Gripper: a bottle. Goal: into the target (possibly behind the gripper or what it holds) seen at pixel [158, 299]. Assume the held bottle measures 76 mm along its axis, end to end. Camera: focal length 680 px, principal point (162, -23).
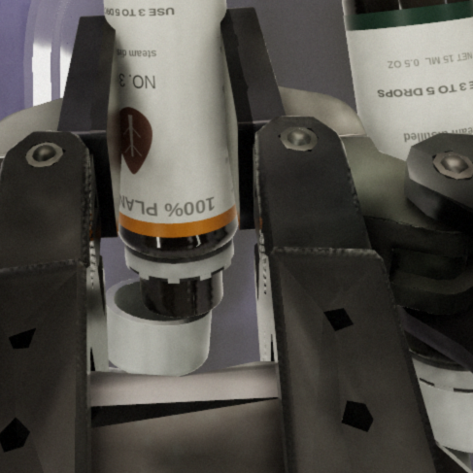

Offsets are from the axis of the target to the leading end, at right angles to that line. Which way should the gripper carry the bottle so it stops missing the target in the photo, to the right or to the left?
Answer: It should carry it to the left.
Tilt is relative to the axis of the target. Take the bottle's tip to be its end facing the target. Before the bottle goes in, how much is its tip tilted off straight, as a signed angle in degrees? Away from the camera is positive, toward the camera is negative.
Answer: +4°
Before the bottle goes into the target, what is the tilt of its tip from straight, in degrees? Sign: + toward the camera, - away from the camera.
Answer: -4°
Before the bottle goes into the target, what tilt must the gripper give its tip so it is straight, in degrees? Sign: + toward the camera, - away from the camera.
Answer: +4°
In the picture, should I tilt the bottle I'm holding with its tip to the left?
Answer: Yes
